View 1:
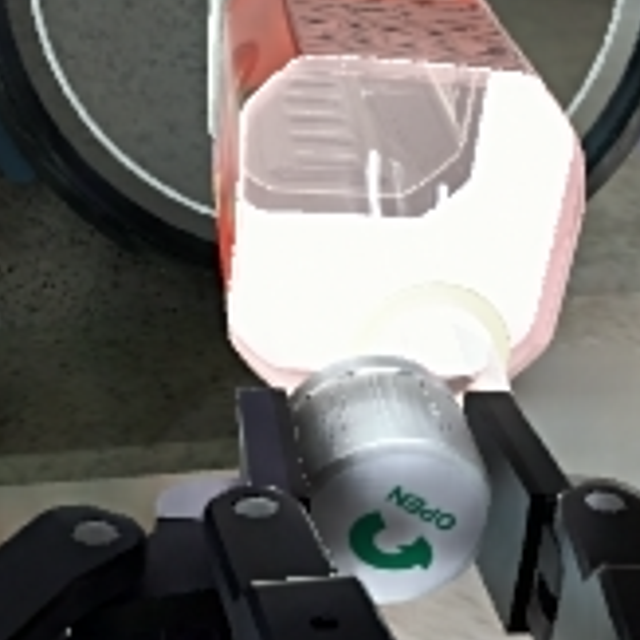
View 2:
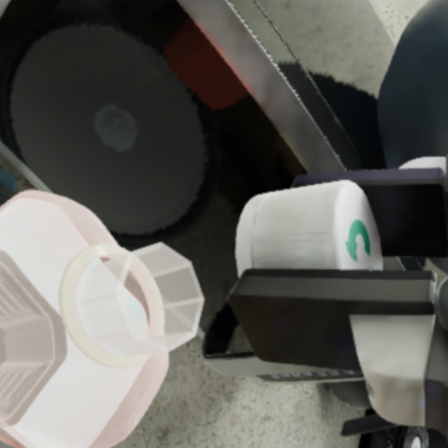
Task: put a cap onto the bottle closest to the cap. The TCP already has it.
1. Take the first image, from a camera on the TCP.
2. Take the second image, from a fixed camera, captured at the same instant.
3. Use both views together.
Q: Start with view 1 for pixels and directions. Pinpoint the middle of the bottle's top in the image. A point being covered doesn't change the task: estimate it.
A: (451, 426)
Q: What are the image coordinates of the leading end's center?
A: (366, 439)
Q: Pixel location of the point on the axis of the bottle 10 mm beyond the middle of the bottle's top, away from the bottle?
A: (461, 463)
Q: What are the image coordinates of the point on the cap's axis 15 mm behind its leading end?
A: (380, 495)
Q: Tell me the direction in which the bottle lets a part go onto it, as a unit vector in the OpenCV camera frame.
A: [0.01, -0.57, 0.82]
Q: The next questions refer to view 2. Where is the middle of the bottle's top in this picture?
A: (163, 296)
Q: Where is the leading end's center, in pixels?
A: (272, 261)
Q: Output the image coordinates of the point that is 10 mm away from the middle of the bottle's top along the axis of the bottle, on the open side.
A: (192, 289)
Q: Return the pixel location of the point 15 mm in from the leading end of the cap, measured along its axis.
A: (329, 254)
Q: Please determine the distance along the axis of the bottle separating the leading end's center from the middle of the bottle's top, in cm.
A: 1.63
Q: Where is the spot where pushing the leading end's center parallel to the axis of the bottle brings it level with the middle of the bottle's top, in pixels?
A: (222, 274)
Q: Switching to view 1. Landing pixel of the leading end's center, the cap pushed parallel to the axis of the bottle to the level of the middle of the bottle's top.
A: (355, 378)
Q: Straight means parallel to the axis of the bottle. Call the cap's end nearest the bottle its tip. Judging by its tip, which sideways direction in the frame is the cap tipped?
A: Left
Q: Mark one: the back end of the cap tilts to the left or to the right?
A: right
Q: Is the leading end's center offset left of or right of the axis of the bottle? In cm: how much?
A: 1.45 cm left
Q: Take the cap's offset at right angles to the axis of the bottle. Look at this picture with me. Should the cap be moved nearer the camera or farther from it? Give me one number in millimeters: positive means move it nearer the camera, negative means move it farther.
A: -15.3 mm
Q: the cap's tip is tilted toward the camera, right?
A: no
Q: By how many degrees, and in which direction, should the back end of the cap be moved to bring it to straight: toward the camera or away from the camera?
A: 6°, away from the camera
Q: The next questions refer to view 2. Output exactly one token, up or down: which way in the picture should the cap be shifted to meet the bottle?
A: down
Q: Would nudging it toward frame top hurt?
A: Yes
